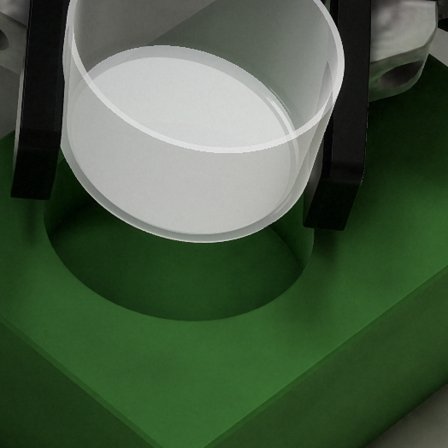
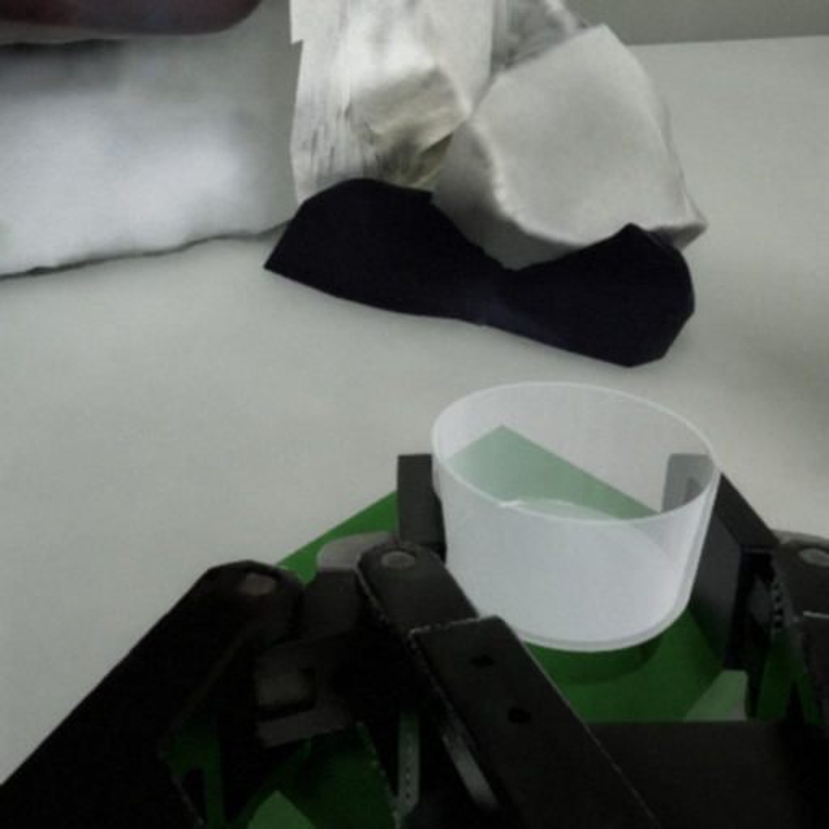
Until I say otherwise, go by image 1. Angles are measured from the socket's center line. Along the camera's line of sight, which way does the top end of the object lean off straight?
Toward the camera
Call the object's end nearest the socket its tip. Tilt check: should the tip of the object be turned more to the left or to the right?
right
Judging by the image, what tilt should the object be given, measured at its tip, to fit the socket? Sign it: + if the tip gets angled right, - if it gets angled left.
5°
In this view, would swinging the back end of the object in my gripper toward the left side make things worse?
No
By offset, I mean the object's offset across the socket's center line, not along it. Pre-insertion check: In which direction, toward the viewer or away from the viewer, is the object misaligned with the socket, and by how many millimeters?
Away from the viewer, 6.9 mm
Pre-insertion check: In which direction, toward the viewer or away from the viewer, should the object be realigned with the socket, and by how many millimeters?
Toward the viewer, 6.9 mm
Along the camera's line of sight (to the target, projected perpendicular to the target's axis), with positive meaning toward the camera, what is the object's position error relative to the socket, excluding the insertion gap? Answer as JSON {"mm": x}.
{"mm": -6.9}
